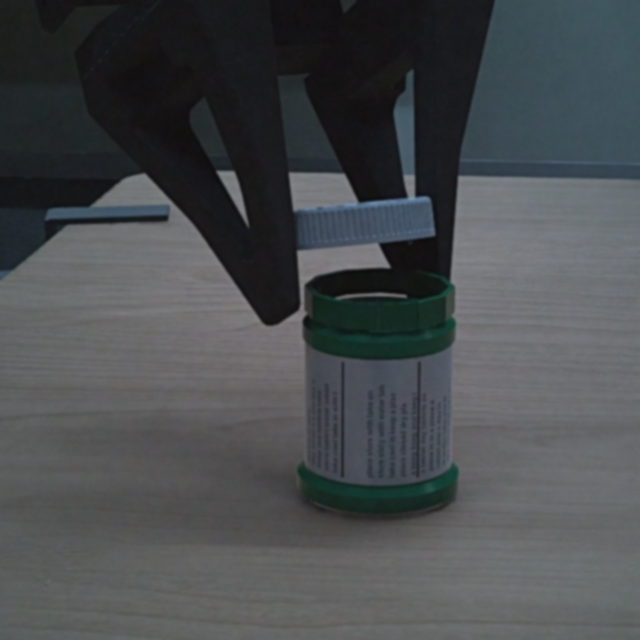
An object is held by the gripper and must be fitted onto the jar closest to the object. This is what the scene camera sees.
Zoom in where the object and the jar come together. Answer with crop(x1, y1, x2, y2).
crop(200, 90, 570, 460)
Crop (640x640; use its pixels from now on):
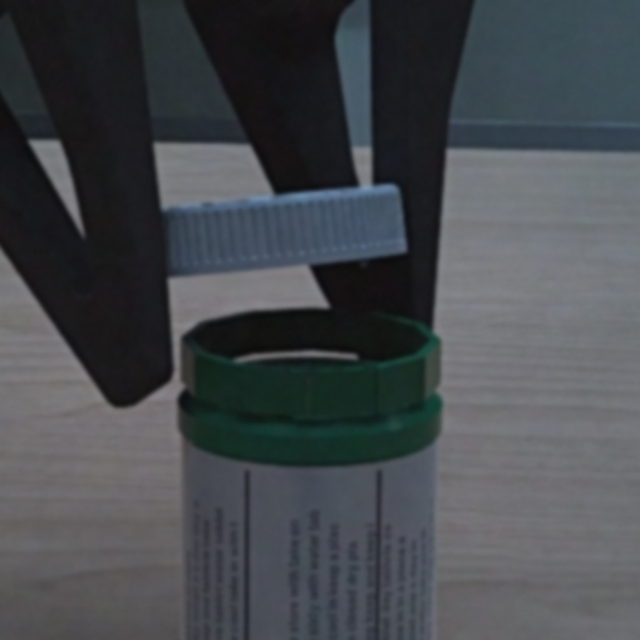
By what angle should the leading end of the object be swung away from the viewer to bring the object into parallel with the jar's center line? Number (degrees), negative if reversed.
+12
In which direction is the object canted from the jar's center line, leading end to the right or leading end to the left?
right
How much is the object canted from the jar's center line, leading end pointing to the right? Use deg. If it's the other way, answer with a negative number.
+6
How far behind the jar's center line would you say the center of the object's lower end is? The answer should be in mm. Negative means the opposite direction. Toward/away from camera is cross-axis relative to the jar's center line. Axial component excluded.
+10.7
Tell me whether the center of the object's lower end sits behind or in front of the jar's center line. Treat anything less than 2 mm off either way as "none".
behind
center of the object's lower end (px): (258, 266)
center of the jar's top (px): (310, 337)
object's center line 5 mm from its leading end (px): (255, 230)
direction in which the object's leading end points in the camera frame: [0.10, 0.99, 0.06]
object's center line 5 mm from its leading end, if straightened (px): (258, 230)
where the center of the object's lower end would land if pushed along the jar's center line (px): (258, 318)
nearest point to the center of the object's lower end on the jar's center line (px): (310, 284)
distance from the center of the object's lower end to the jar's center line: 12.8 mm
